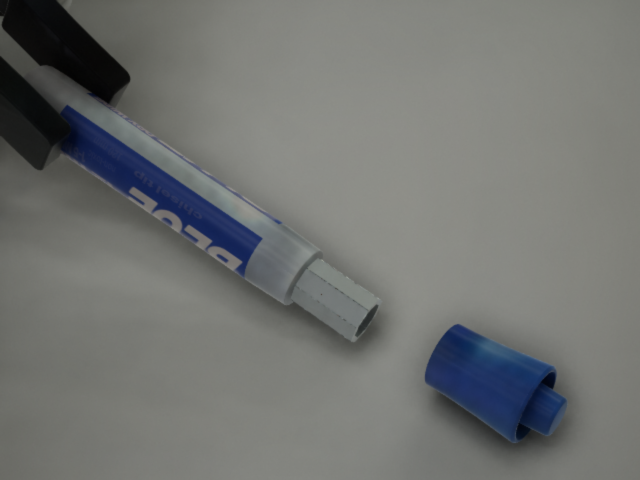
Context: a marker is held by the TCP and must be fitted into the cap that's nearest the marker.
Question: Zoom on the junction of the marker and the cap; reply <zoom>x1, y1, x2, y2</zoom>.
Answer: <zoom>230, 190, 520, 480</zoom>
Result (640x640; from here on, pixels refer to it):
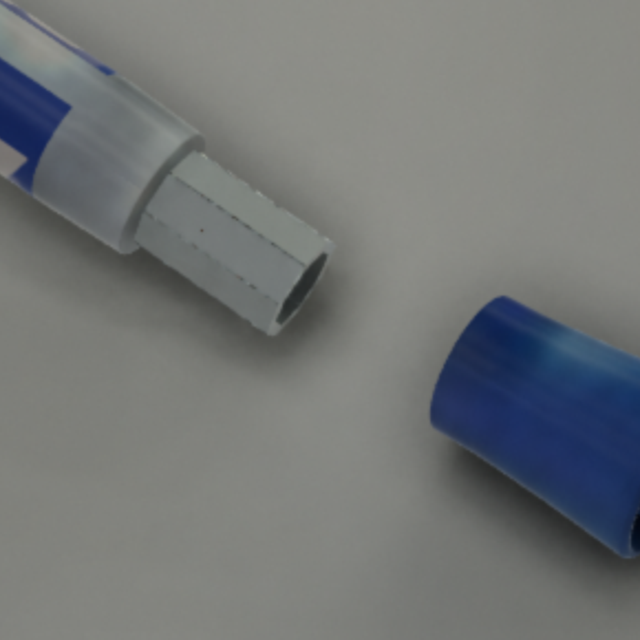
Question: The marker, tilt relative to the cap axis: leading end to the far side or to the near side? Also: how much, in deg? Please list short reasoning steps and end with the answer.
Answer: Leading end at [301, 289]
30 mm back along its center line: [84, 140]
If it were straight, that would be at [93, 171]
The difference has a component of 29.9 px to the near side
At about 4.41 px/mm, that's 29.9 / 4.41 = 6.8 mm
Its back end leans asin(6.8 / 30) = 13° that way, so its leading end points to the far side
Answer: 13° to the far side
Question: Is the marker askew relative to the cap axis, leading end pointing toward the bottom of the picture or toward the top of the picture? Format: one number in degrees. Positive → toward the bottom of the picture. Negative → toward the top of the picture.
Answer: 5
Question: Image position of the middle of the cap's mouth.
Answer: [472, 363]
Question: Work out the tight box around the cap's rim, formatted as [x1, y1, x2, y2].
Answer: [433, 302, 509, 424]
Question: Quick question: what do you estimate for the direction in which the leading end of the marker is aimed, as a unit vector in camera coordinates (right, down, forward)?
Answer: [0.80, 0.54, -0.26]
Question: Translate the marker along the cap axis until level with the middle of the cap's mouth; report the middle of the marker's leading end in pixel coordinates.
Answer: [464, 380]
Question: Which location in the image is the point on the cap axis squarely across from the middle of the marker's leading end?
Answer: [309, 272]
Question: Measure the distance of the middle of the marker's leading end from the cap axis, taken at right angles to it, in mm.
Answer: 2.0
